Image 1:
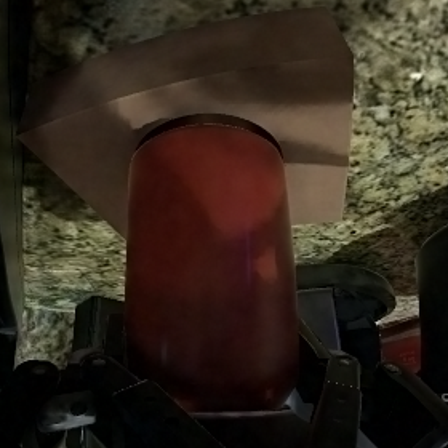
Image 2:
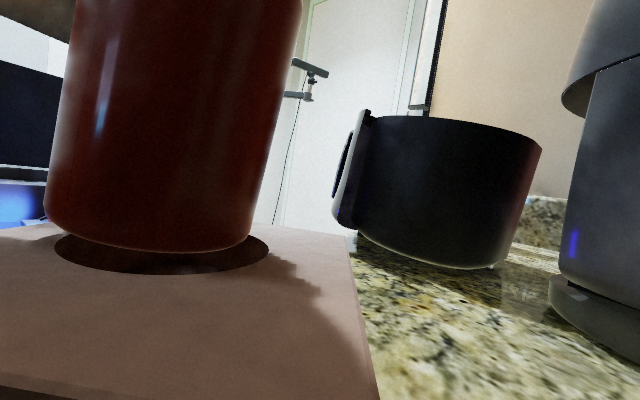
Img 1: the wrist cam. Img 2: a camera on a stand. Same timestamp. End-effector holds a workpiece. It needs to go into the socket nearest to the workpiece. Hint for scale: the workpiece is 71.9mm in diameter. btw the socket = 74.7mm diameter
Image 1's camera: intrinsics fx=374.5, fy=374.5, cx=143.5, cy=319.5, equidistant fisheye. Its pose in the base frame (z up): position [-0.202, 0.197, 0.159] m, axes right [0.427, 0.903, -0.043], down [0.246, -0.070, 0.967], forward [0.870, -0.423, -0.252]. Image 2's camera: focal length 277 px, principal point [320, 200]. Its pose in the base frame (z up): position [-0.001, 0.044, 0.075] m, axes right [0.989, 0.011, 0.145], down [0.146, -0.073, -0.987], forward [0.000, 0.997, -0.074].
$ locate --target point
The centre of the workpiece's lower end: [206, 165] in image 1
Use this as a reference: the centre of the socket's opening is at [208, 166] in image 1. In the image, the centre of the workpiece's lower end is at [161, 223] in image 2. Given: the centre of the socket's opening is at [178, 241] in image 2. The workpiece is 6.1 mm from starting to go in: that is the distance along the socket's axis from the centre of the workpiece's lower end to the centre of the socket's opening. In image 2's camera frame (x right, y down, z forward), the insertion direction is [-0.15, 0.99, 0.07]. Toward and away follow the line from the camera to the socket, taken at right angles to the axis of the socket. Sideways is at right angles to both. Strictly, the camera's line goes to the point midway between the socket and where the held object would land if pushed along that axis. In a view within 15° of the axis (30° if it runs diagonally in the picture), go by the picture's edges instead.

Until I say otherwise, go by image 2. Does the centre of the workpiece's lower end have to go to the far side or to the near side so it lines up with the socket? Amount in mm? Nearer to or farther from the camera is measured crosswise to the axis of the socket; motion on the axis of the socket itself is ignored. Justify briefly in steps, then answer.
Image 2: leading end at [161, 223], socket at [178, 241]
Image 1: leading end at [206, 165], socket at [208, 166]
Let g be the gap along the axis, d the offset away from image 2's camera, and s the offset to the right in image 2
s ≈ -6.9 mm
In image 2 it looks 7.2 mm out along the axis: 0.97 g + 0.26 d + 0.01 s = 7.2
In image 1 it looks -0.9 mm across the axis (right is positive): 0.73 d + 0.68 s = -0.9
Solving: g = 6.1 mm, d = 5.2 mm
So: 5.2 mm to the near side

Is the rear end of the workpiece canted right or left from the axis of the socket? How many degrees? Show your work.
Leading end at [161, 223]
50 mm back along its center line: [186, 105]
If it were straight, that would be at [174, 103]
The difference has a component of 12.6 px right
At about 2.83 px/mm, that's 12.6 / 2.83 = 4.5 mm
Its rear end leans asin(4.5 / 50) = 5° that way, so its leading end points left
So: 5 degrees right

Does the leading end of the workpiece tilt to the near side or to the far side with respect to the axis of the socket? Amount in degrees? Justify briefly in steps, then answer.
If it were straight, the workpiece would be seen about 78° from end-on
It's seen about 73° from end-on
Its rear end leans 78 - 73 = 5° to the near side, so its leading end points to the far side
So: 5 degrees to the far side

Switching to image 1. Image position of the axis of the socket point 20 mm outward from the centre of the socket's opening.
[210, 199]

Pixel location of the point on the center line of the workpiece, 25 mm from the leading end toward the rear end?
[208, 212]

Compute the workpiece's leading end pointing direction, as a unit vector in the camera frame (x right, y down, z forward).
[0.02, -0.99, 0.14]

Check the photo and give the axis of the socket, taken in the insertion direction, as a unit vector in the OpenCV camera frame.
[0.04, -0.97, 0.25]

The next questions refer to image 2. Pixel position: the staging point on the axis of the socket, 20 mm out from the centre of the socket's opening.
[183, 194]

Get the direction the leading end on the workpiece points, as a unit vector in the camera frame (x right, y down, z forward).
[-0.26, 0.96, 0.10]

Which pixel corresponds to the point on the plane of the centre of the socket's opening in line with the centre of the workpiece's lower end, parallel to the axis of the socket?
[160, 238]

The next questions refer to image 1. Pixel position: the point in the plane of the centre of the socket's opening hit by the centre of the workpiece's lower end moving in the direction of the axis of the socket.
[206, 155]
